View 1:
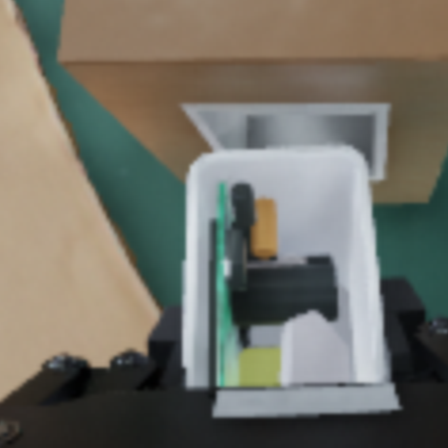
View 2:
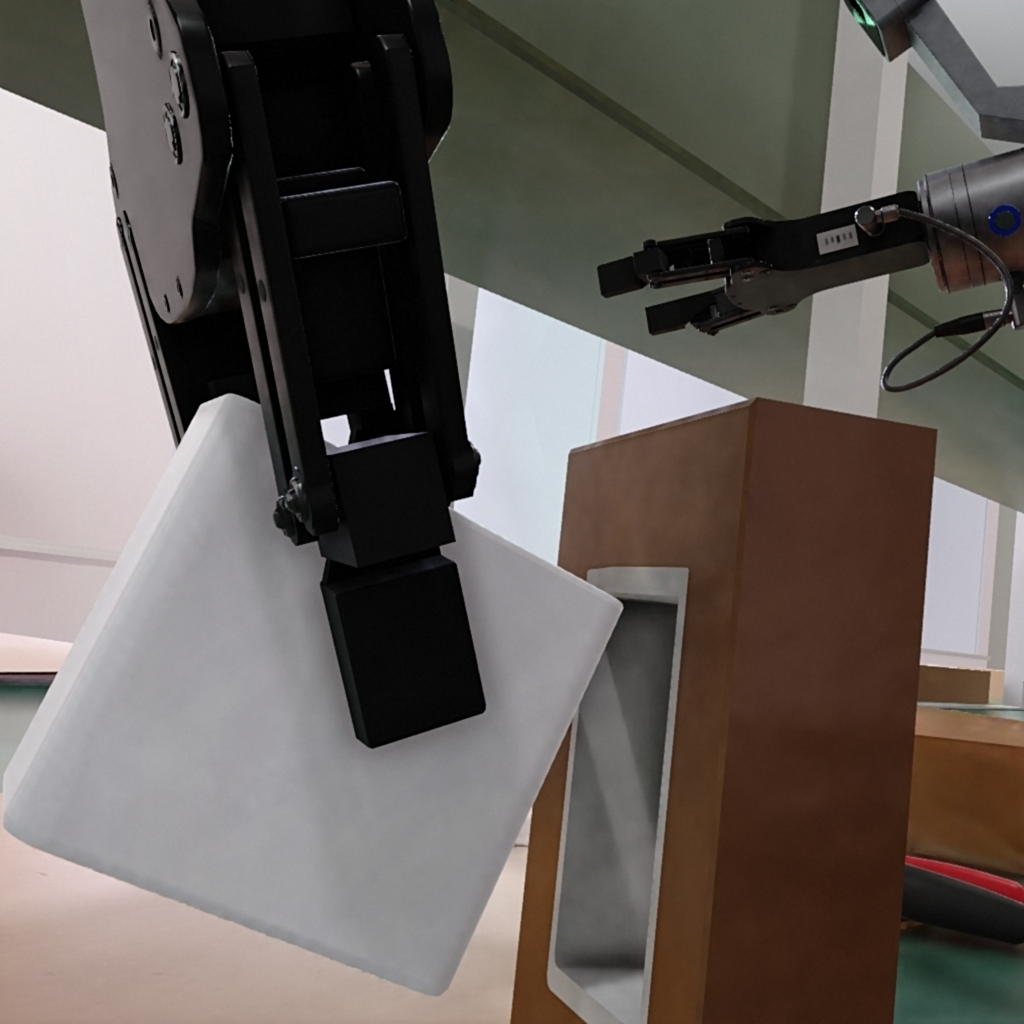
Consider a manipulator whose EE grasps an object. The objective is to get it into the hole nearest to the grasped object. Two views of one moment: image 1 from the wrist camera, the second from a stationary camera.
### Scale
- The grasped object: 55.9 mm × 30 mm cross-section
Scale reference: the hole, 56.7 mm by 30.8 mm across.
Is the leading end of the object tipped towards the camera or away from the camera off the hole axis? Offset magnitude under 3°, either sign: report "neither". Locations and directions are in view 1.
away

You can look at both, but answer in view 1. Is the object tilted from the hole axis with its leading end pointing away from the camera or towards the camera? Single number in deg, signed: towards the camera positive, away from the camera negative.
-20

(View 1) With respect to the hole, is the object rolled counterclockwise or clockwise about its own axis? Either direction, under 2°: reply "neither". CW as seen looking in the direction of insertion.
clockwise

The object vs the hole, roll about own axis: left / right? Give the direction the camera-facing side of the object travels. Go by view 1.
right

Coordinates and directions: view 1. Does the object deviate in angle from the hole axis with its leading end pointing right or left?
left

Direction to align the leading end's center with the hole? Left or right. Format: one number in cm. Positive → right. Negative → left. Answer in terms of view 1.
0.27

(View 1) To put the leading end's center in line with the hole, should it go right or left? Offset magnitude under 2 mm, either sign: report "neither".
right

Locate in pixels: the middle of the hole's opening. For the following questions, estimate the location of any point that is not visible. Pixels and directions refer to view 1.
(299, 149)

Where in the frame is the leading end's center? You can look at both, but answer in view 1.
(283, 224)

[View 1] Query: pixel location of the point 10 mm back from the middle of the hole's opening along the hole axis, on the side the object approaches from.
(298, 198)

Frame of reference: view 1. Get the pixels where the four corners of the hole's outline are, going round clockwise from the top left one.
(196, 110), (376, 109), (375, 177), (243, 177)

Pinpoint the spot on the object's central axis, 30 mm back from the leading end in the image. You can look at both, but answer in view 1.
(289, 370)

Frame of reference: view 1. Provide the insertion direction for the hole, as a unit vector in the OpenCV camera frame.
[0.04, -0.93, 0.36]

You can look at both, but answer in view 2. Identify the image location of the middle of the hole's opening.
(611, 791)

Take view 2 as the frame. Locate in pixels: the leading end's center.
(504, 777)

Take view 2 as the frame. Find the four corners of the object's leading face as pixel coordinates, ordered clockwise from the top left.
(548, 591), (632, 608), (450, 1004), (388, 931)

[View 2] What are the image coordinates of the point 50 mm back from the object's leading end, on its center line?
(177, 627)

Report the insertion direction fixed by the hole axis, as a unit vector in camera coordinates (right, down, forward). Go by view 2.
[0.94, 0.13, 0.31]

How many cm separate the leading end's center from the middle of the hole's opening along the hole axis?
1.53 cm

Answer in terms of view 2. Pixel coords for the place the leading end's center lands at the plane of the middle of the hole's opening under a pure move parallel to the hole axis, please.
(605, 784)

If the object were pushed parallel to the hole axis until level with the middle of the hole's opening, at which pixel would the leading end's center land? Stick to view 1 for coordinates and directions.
(285, 148)

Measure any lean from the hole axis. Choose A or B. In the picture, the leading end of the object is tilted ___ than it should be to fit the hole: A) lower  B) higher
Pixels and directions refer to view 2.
A

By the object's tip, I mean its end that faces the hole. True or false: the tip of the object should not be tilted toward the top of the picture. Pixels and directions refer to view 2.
False

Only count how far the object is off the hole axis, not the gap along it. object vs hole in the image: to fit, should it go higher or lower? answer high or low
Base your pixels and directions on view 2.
low

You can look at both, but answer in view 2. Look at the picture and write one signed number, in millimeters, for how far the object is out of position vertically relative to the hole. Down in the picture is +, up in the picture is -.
-1.0 mm
